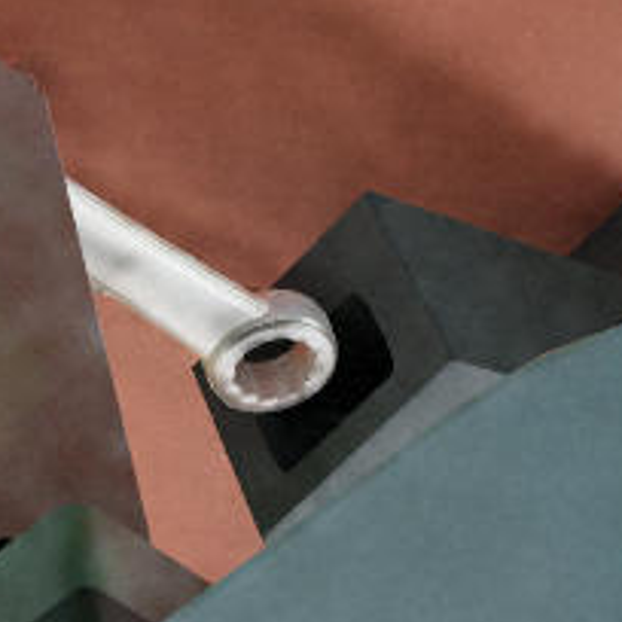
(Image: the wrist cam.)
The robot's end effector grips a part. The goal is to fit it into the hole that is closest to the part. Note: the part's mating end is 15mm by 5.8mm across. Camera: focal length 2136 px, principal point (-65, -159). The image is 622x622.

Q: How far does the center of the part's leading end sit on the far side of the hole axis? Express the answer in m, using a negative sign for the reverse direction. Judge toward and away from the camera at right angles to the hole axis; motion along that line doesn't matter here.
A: 0.0000
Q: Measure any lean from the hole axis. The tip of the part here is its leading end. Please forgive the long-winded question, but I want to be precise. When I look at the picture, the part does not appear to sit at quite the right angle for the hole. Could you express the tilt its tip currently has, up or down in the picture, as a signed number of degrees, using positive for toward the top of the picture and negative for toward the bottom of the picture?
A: -13°
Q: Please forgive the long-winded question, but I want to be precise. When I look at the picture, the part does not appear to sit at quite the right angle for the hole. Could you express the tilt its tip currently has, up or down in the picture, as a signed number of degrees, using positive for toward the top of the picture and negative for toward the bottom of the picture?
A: -13°
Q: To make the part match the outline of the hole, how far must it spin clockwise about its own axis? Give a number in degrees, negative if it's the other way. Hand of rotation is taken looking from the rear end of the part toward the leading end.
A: 1
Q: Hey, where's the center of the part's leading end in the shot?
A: (311, 378)
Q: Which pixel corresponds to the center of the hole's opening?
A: (320, 382)
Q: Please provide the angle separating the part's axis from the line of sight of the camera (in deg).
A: 47°
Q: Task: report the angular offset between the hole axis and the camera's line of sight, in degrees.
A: 45°
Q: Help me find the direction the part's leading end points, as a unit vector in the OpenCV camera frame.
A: [0.72, 0.52, 0.46]
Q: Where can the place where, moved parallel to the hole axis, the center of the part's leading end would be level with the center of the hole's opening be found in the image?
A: (320, 380)
